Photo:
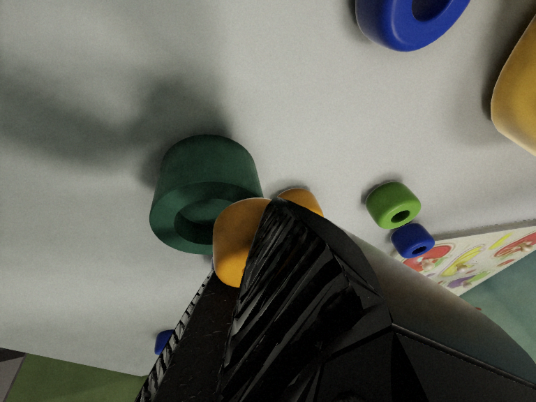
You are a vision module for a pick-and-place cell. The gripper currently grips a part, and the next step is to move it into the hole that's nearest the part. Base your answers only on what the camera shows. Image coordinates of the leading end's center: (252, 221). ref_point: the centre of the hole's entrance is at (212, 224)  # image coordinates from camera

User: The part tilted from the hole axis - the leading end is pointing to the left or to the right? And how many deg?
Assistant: Right, 1°

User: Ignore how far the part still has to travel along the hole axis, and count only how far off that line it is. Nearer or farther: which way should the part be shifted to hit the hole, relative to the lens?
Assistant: Farther

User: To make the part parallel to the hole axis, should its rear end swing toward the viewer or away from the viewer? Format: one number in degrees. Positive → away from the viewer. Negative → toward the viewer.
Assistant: -1

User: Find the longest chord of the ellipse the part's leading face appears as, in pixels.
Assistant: 75 px

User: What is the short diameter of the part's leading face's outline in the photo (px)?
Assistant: 46 px

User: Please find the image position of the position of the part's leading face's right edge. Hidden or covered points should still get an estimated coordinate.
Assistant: (288, 217)

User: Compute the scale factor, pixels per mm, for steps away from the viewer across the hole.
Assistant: 1.6

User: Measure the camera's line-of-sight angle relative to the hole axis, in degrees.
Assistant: 51°

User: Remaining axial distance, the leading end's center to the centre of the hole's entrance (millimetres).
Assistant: 8.8 mm

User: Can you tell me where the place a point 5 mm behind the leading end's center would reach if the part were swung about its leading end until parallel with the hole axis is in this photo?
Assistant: (254, 232)

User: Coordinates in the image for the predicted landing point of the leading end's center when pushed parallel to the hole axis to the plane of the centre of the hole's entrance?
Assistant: (249, 204)
